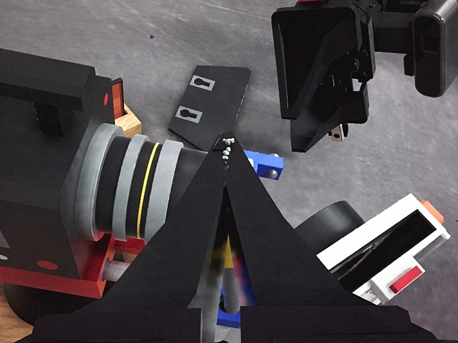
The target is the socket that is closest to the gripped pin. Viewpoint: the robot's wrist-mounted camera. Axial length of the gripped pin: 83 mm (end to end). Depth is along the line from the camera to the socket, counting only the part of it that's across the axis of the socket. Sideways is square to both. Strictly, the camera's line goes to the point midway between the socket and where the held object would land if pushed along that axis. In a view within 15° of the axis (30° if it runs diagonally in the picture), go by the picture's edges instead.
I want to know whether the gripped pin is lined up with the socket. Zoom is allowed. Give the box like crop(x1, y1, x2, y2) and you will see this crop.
crop(190, 243, 290, 343)
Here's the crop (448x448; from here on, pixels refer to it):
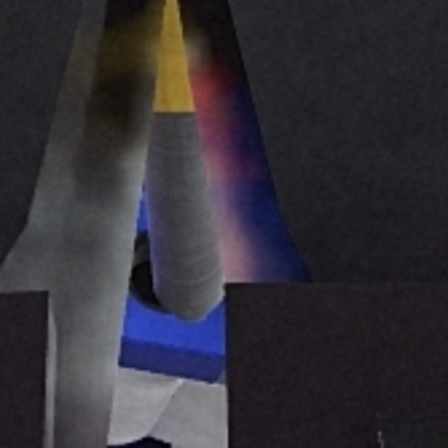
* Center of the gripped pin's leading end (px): (191, 303)
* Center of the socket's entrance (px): (166, 269)
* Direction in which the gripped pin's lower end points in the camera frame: [0.03, 0.65, 0.76]
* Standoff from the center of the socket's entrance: 12 mm
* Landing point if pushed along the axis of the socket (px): (173, 340)
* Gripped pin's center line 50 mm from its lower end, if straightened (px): (290, 99)
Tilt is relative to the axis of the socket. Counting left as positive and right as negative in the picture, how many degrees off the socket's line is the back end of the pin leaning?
12°
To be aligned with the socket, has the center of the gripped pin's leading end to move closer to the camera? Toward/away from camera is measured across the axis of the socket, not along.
No
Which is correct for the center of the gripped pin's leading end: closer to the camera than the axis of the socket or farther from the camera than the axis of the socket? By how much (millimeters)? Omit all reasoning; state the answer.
Closer, 6 mm
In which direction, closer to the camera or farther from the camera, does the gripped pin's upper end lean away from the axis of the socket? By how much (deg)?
Farther, 1°
